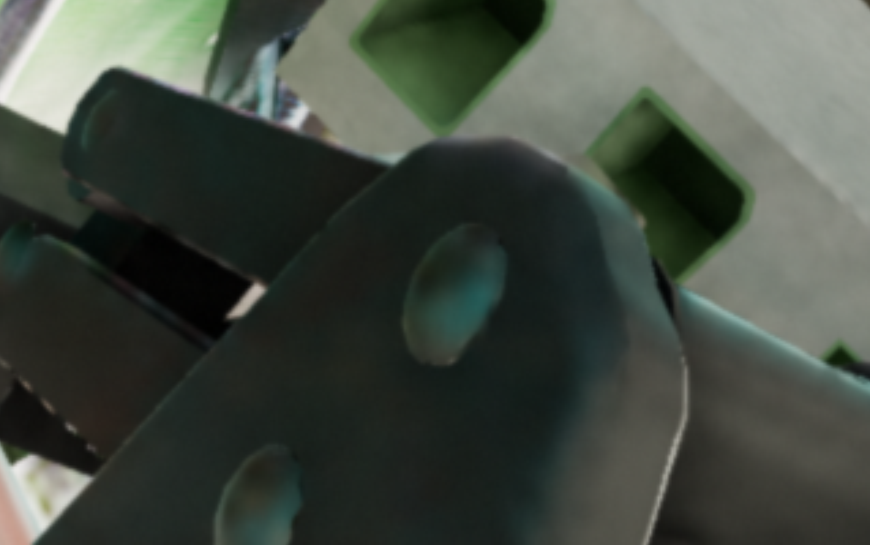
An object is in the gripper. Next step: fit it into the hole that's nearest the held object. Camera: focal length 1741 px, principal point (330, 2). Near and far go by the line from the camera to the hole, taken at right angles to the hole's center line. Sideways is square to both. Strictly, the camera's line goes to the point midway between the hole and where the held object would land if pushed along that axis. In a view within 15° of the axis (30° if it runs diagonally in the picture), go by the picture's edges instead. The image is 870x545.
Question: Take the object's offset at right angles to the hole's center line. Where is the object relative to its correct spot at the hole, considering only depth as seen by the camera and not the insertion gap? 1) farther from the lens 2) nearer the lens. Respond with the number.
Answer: 1

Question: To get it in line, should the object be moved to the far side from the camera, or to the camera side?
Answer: To the camera side, 5 mm.

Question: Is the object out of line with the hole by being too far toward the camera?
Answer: No

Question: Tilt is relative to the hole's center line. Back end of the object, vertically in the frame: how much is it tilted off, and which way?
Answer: 11°, up

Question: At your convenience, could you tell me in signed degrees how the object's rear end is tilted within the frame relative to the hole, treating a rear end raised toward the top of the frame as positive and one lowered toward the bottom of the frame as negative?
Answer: +11°
